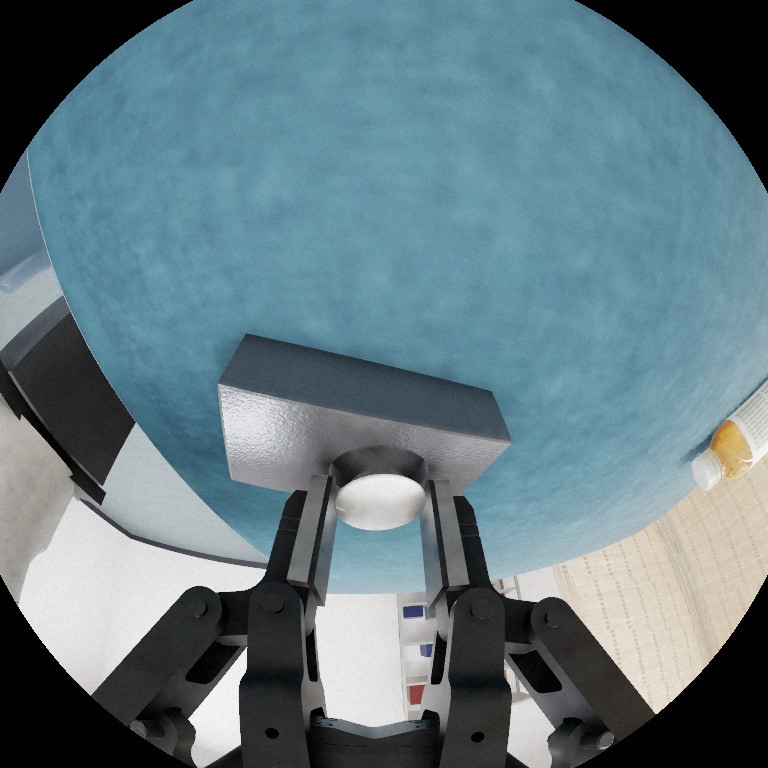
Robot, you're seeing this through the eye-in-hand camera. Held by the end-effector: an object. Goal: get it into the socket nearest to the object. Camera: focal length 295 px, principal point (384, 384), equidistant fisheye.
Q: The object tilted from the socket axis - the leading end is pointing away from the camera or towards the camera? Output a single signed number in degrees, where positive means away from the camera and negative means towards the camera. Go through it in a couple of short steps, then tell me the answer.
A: If it were straight, the object would be seen about 61° from end-on
It's seen about 51° from end-on
Its rear end leans 61 - 51 = 10° towards the camera, so its leading end points away from the camera
=> 10
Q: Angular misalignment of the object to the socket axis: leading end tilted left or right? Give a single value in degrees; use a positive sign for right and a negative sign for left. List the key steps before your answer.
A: Leading end at (378, 488)
10 mm back along its center line: (381, 512)
If it were straight, that would be at (379, 515)
The difference has a component of 1.7 px right
At about 3.28 px/mm, that's 1.7 / 3.28 = 0.5 mm
Its rear end leans asin(0.5 / 10) = 3° that way, so its leading end points left
=> -3
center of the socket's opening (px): (378, 474)
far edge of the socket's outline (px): (379, 496)
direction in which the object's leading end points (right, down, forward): [-0.09, -0.51, 0.86]
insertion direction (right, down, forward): [-0.04, -0.66, 0.75]
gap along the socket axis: 4.8 mm
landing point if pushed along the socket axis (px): (378, 475)
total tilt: 11°
